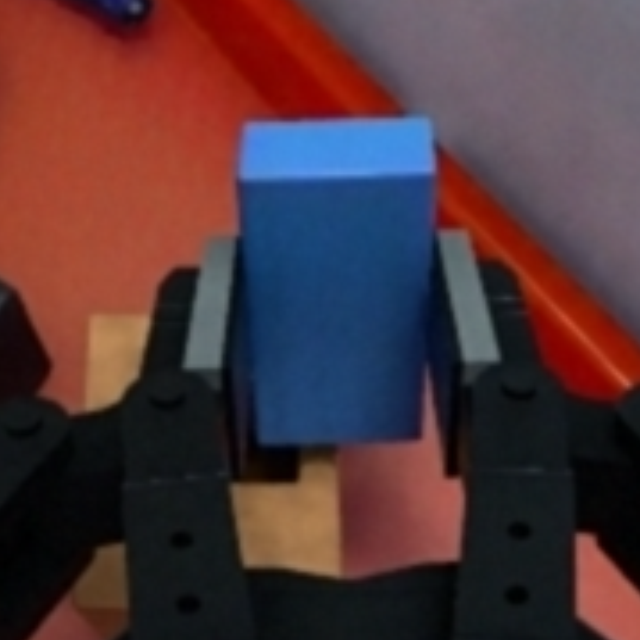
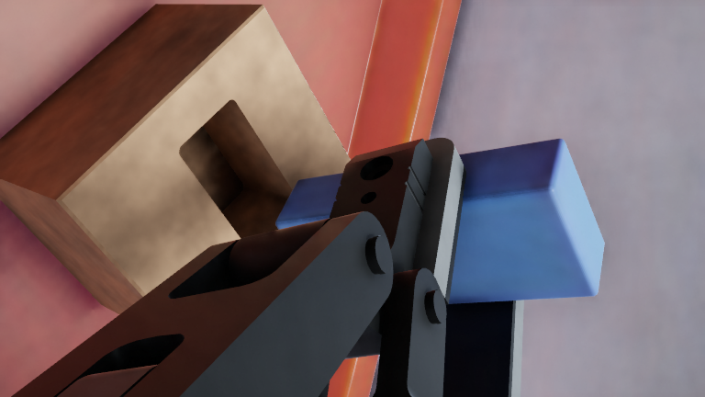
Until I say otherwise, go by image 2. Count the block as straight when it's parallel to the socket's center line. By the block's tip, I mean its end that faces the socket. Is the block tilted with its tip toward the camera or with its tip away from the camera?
It's tilted 10° with its tip toward the camera.
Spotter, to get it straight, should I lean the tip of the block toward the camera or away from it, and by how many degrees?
Away from the camera, 10°
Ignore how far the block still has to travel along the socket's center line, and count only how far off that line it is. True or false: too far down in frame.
True
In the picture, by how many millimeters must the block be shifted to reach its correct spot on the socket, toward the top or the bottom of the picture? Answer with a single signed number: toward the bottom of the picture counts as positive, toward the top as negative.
-10.0 mm
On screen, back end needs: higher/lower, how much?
Lower, 20°
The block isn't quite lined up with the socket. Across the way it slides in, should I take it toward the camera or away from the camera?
toward
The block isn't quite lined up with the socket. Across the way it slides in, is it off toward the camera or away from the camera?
away
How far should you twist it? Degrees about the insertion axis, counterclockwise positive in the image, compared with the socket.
+2
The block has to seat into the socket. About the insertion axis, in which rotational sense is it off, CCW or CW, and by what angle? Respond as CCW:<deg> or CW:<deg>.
CW:2
